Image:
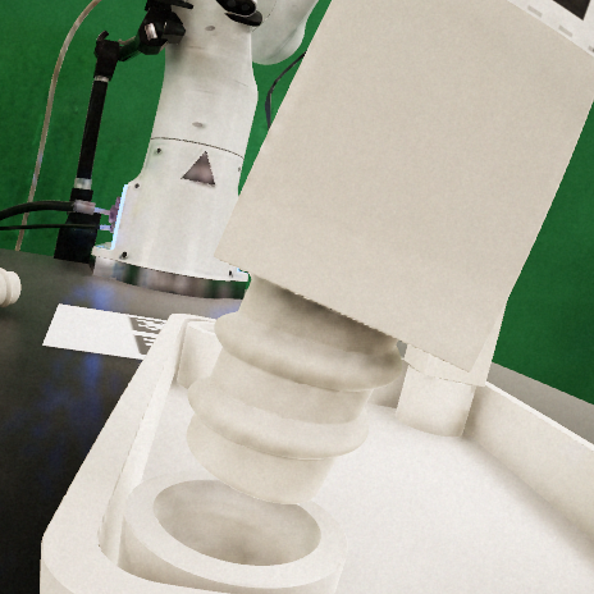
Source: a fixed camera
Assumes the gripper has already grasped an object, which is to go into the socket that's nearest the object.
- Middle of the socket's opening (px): (238, 518)
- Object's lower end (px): (251, 463)
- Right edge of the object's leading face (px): (317, 491)
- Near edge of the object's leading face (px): (243, 497)
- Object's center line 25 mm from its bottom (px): (329, 300)
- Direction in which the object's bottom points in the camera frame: [-0.41, 0.89, 0.22]
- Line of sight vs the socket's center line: 62.0 degrees
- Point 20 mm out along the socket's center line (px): (267, 387)
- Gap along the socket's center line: 8.9 mm
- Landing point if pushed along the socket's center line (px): (239, 519)
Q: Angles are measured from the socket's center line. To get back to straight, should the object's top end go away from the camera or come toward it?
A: Away
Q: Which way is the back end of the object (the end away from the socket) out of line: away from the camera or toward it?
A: Toward it
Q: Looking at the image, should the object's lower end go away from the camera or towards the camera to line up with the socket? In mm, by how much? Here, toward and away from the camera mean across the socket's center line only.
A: 0.3 mm away
